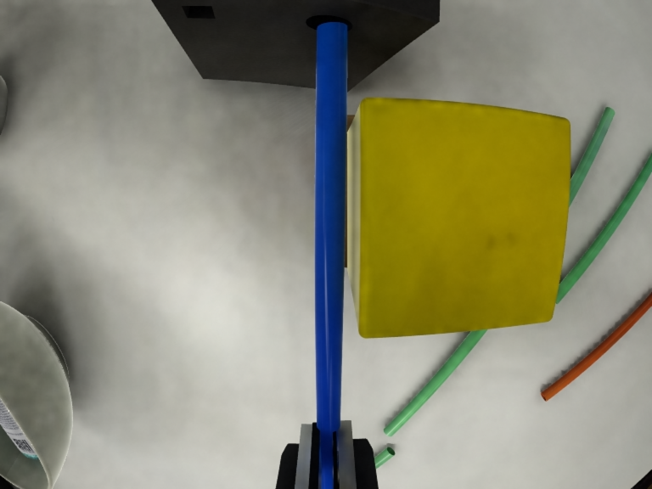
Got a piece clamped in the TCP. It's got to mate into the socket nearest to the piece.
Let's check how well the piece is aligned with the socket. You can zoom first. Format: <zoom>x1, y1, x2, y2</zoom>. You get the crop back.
<zoom>280, 0, 400, 120</zoom>
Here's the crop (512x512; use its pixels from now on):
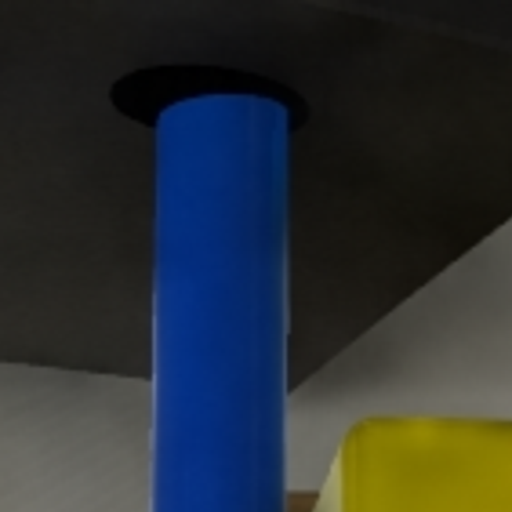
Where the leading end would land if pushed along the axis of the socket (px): [224, 105]
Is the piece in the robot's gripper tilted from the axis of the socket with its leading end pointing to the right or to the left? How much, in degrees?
6 deg left
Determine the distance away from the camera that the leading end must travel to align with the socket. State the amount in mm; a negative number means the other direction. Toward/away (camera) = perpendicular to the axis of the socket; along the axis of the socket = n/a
0.0
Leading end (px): [223, 113]
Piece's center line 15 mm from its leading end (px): [224, 331]
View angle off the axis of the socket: 65 deg
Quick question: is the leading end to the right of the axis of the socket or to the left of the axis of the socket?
Right
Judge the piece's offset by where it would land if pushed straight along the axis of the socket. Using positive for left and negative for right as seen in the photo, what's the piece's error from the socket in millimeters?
-0.9 mm
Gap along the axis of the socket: 0.6 mm
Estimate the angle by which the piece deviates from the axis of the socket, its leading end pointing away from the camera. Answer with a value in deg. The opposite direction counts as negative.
-1
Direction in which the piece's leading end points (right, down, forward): [0.00, -0.97, -0.23]
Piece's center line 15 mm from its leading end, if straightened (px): [197, 328]
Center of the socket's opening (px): [209, 104]
